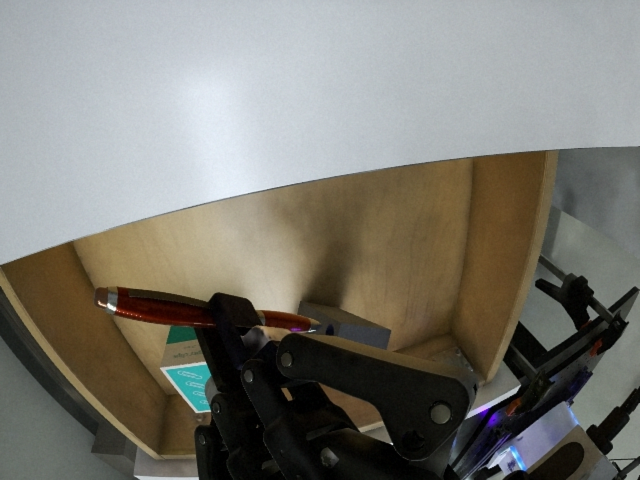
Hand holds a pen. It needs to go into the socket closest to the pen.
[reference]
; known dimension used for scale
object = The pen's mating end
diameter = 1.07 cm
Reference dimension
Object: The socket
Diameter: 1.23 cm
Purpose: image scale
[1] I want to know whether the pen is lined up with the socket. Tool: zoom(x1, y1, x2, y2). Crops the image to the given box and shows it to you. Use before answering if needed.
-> zoom(270, 280, 370, 380)
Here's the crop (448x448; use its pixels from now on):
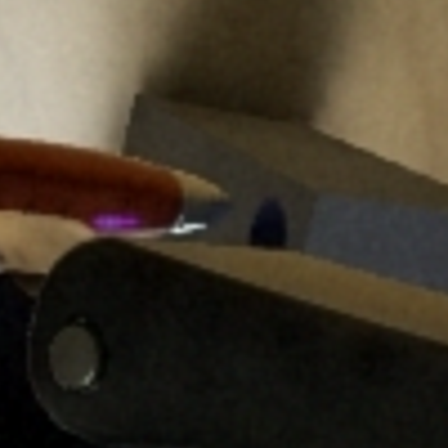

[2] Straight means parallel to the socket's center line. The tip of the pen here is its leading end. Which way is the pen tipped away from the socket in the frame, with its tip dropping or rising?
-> rising

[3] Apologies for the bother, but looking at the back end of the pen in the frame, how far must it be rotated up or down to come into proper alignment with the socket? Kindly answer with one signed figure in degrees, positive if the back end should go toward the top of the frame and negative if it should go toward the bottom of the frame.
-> +4°

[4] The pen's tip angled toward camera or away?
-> away

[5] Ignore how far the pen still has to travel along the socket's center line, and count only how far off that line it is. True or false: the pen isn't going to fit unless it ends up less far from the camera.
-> False

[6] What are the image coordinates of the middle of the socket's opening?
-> (266, 241)

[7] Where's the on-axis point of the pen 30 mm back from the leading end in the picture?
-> (80, 197)

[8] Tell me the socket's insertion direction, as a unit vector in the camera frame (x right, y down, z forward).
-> [0.91, 0.25, 0.34]

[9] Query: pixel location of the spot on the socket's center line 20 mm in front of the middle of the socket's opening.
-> (140, 222)

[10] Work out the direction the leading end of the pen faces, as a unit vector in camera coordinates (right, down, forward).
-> [0.60, 0.25, 0.76]

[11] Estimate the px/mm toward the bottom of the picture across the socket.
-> 6.6

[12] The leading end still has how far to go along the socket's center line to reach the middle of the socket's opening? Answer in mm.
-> 8.9 mm

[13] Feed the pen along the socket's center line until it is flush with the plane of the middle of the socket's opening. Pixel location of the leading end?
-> (277, 214)

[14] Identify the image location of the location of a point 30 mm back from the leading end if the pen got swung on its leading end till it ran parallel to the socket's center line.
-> (23, 171)
